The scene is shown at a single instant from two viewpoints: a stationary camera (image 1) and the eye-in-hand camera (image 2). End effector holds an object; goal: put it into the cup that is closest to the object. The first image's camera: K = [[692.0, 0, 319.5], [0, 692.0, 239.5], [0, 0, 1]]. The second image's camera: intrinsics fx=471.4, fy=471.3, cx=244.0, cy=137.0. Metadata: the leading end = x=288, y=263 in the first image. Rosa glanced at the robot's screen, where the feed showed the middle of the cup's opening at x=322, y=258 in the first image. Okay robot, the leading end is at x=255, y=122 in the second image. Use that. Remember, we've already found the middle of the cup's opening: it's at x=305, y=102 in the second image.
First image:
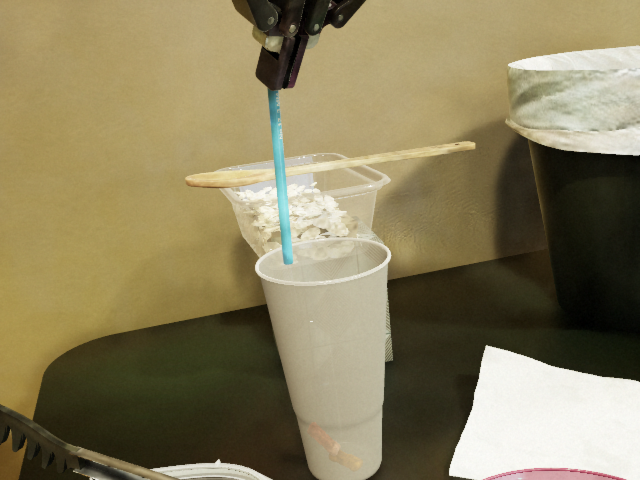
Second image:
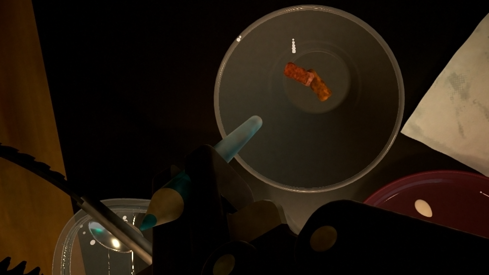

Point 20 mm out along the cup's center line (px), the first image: x=319, y=231
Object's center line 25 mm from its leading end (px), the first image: x=285, y=229
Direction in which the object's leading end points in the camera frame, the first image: [0.07, 0.96, 0.26]
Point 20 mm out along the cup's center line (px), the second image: x=303, y=106
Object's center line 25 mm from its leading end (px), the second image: x=249, y=128
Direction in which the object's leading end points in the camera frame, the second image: [0.15, -0.15, 0.98]
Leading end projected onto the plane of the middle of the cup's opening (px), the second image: x=256, y=121
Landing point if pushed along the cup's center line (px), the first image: x=288, y=267
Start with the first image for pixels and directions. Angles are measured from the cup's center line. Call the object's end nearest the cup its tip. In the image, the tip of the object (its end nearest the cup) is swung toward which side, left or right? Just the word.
left
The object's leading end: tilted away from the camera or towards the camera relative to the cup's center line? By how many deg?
Towards, 2.1°
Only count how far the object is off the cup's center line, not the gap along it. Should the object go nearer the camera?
No
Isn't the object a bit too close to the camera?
Yes
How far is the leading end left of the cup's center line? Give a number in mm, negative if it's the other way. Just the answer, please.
25
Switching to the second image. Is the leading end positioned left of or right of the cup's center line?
Left
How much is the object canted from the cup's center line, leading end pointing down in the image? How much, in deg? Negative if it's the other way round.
1.9
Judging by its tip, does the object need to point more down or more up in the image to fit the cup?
up
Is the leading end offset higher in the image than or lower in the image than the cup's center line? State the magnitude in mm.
Lower, 11 mm
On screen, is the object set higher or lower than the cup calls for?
lower
